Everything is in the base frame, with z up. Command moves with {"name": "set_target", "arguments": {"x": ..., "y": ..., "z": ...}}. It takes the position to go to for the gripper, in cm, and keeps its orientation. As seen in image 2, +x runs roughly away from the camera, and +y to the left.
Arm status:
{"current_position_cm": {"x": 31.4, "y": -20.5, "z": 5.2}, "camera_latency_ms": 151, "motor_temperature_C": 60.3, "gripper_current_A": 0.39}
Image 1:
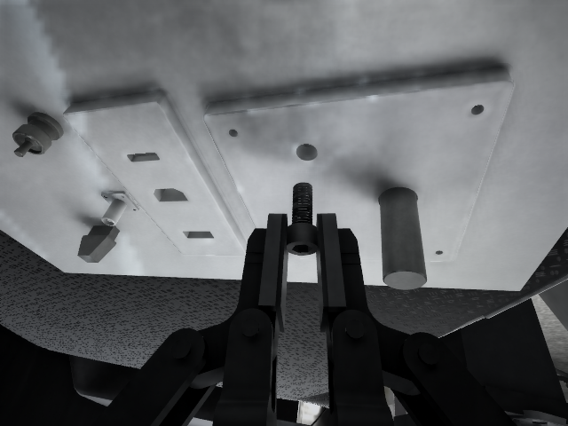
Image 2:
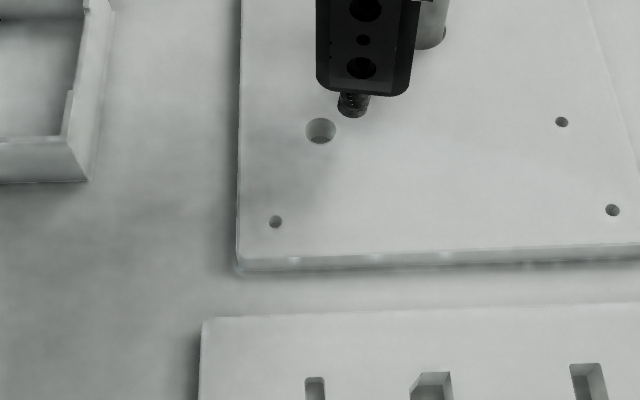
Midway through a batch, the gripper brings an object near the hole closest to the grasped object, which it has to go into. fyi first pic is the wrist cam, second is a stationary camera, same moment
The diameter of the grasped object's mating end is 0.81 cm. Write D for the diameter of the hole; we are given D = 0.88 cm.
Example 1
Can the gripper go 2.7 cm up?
{"name": "set_target", "arguments": {"x": 31.4, "y": -20.5, "z": 7.9}}
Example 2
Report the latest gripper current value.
0.39 A
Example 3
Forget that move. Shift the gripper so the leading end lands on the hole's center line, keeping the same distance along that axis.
{"name": "set_target", "arguments": {"x": 31.6, "y": -19.6, "z": 5.2}}
